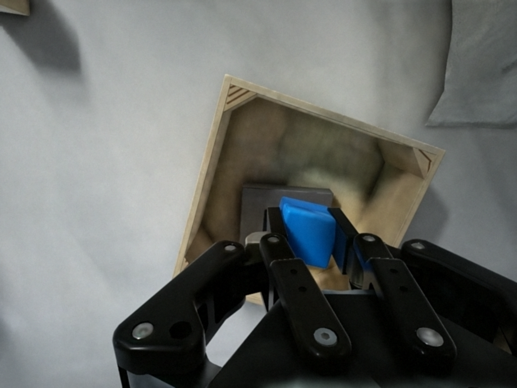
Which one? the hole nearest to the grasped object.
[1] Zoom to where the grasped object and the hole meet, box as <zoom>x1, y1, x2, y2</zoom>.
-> <zoom>220, 100, 370, 250</zoom>
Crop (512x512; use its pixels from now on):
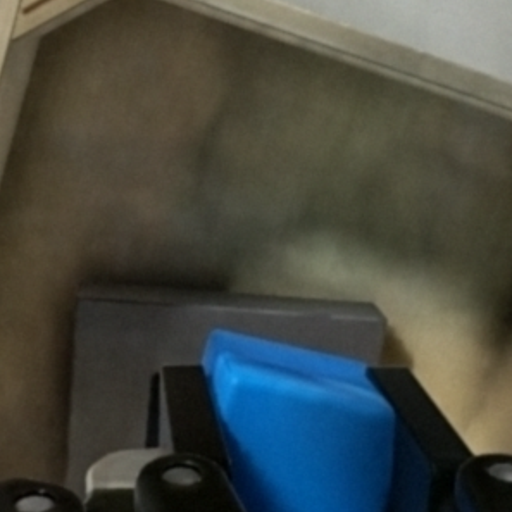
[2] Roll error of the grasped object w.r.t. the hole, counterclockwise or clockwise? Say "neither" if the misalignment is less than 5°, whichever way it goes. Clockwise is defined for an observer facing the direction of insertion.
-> clockwise
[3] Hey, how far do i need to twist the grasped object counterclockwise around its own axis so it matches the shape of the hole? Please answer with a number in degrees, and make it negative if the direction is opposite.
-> 9
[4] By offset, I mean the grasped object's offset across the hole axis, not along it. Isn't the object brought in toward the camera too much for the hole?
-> Yes
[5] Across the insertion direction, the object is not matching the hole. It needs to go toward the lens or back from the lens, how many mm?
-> Back from the lens, 19.0 mm.
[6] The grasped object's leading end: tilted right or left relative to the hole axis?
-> left
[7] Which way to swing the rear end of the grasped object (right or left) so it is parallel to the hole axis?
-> left
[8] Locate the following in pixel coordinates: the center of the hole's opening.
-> [212, 435]
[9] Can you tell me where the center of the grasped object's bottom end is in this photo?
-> [269, 416]
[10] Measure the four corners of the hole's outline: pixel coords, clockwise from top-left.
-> [151, 371], [286, 381], [272, 497], [141, 488]
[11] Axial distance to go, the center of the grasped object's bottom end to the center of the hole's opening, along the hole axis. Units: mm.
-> 41.4 mm
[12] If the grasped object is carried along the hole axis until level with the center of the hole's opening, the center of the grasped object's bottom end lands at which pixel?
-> [244, 345]
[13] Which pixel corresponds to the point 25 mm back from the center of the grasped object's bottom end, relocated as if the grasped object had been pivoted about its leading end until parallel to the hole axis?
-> [290, 476]
